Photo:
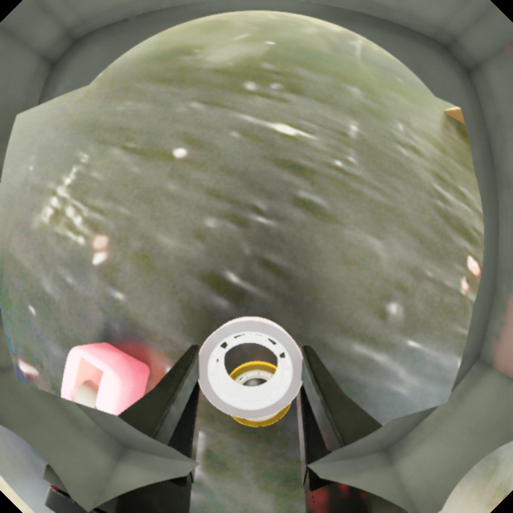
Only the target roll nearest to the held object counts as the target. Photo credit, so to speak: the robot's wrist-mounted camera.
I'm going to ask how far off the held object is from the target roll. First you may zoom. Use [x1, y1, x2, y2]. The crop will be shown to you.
[130, 200, 390, 460]
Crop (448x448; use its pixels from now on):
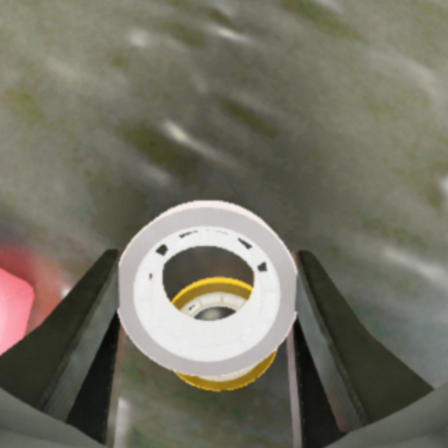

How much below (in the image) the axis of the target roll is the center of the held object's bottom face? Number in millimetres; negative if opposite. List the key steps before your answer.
Leading end at (208,278), target roll at (219,338)
Gap along the axis ≈ 33.3 mm
Pushed straight on, it lands at (210,267)
Its miss has a component of 70.6 px up in the image
Scale that way ≈ 2.69 px/mm
Offset = 70.6 / 2.69 = 26.2 mm
Answer: -26.2

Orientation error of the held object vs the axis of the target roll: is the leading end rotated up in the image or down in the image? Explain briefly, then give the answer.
Leading end at (208,278)
10 mm back along its center line: (207,288)
If it were straight, that would be at (207,283)
The difference has a component of 5.5 px down in the image
At about 3.85 px/mm, that's 5.5 / 3.85 = 1.4 mm
Its back end leans asin(1.4 / 10) = 8° that way, so its leading end points up in the image
Answer: up
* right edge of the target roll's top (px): (279,336)
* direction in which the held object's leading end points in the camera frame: [0.00, 0.18, 0.98]
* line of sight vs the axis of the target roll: 15°
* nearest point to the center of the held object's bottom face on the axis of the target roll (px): (219,367)
